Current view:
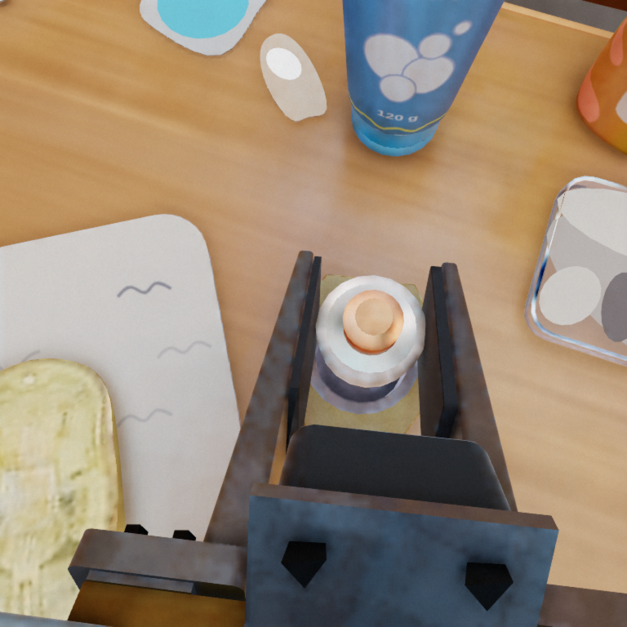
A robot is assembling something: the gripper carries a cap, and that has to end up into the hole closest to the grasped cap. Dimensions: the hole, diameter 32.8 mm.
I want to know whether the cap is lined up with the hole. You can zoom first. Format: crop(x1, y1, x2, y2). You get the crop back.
crop(250, 220, 470, 440)
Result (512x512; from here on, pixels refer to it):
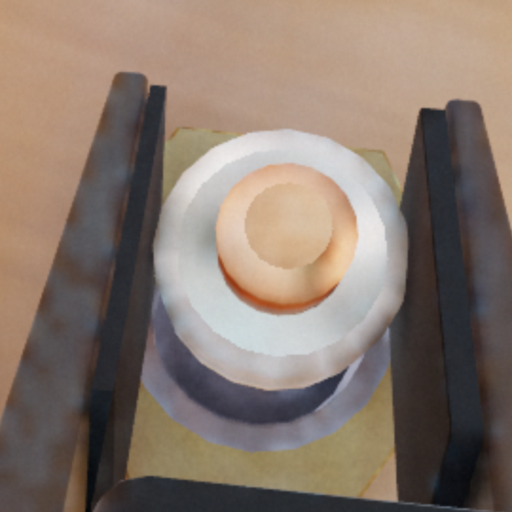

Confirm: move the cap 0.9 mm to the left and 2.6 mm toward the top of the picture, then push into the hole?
Not yet. That move goes the wrong way. Move the cap 0.9 mm to the left and 2.6 mm toward the bottom of the picture. Then push it straight in.

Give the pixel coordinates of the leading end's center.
(275, 273)

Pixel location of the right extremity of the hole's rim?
(370, 313)

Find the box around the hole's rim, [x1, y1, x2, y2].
[151, 207, 369, 424]

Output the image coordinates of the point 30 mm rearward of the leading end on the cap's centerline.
(285, 235)

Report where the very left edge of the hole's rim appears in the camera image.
(150, 314)

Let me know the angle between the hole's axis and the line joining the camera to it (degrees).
8°

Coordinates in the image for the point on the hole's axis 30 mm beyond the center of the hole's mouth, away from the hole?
(273, 284)

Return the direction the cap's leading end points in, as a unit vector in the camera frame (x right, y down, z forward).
[0.06, 0.19, 0.98]

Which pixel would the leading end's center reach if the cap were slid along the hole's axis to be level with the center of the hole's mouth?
(265, 297)

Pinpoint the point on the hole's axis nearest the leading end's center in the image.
(269, 292)
